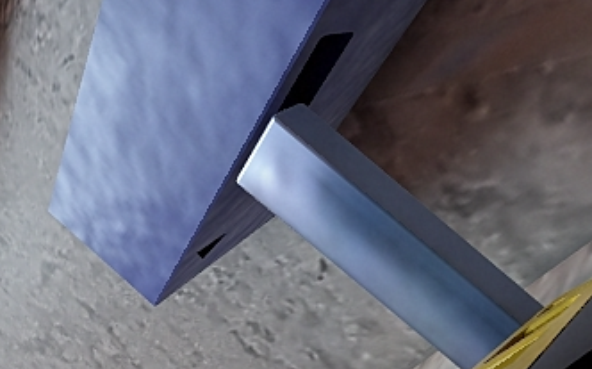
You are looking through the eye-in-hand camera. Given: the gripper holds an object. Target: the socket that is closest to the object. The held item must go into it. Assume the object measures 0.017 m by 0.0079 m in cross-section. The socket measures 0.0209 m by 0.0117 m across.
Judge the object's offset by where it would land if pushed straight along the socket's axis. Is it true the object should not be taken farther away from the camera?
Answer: No

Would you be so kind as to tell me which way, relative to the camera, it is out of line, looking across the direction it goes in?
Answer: Toward the camera

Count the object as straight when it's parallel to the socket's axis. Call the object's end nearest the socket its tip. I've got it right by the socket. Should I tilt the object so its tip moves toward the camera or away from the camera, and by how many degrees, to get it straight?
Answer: Tip away from the camera, 2.0°

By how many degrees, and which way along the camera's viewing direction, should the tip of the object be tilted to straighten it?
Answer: 2.0° away from the camera

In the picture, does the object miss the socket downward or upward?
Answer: It misses downward in the picture.

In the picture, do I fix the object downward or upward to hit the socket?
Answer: Fix it upward in the picture.
